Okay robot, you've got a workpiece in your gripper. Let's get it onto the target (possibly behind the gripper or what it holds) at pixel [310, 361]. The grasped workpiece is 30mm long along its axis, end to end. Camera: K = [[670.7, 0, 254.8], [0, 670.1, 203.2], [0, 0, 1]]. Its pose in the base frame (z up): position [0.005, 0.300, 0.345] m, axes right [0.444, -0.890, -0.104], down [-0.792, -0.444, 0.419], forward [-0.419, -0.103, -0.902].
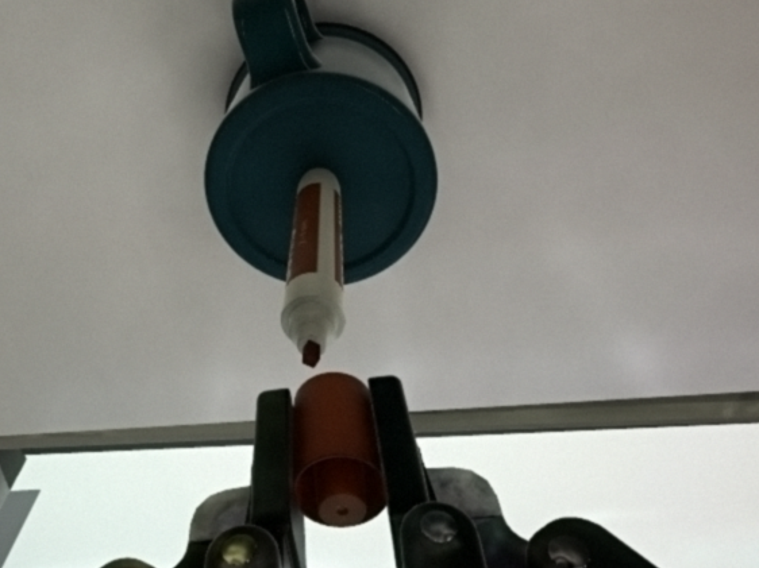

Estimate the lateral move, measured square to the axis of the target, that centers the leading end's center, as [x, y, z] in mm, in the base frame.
[-3.3, 4.5, 0.0]
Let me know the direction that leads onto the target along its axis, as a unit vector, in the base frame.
[0.00, 0.00, -1.00]
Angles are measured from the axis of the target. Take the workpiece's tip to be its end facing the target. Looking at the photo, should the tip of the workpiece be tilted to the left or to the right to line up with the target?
To the right.
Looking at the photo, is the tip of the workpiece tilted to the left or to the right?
To the left.
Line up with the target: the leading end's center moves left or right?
Left
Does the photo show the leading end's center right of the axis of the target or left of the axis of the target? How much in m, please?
0.0056 m right
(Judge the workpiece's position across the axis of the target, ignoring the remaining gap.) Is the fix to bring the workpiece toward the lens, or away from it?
Away from the lens, 0.8 mm.
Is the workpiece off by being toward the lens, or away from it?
Toward the lens, 0.8 mm.
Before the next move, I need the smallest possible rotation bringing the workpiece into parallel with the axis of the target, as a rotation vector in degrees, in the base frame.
[-2, -3, 0]
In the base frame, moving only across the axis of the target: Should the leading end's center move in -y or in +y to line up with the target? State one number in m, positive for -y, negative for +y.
-0.0045
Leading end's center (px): (333, 403)
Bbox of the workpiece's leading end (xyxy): [293, 371, 373, 434]
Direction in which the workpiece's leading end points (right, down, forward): [0.05, -0.40, 0.92]
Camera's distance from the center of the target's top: 17.5 cm
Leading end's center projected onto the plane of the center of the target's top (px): (333, 359)
